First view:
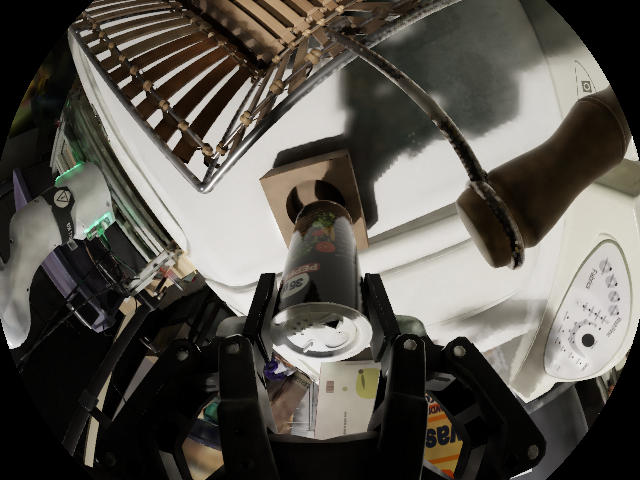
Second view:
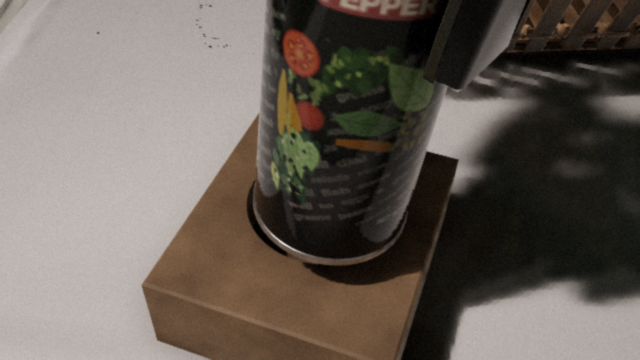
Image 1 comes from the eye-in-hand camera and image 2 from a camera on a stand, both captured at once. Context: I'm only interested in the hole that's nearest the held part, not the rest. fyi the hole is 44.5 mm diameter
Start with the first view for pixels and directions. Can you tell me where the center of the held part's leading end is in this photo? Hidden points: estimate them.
(323,226)
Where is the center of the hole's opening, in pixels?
(315,208)
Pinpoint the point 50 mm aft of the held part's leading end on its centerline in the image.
(322,271)
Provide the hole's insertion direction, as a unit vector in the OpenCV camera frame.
[0.11, -0.54, 0.84]
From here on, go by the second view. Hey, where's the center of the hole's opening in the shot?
(324,202)
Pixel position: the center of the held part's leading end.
(329,203)
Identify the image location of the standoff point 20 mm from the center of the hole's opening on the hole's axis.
(326,151)
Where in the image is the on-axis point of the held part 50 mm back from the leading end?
(359,44)
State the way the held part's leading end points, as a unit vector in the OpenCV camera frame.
[-0.11, 0.68, 0.72]
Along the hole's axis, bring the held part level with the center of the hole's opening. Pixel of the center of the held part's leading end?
(328,232)
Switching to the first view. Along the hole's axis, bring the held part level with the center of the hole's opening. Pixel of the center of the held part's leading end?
(325,218)
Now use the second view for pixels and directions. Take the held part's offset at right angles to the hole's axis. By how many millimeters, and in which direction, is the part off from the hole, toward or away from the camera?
11 mm toward the camera
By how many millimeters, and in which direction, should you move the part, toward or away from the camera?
11 mm away from the camera
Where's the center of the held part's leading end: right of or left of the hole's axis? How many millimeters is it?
right, 1 mm
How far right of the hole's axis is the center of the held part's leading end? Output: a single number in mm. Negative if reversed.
+1
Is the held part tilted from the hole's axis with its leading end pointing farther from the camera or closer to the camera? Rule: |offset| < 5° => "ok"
ok
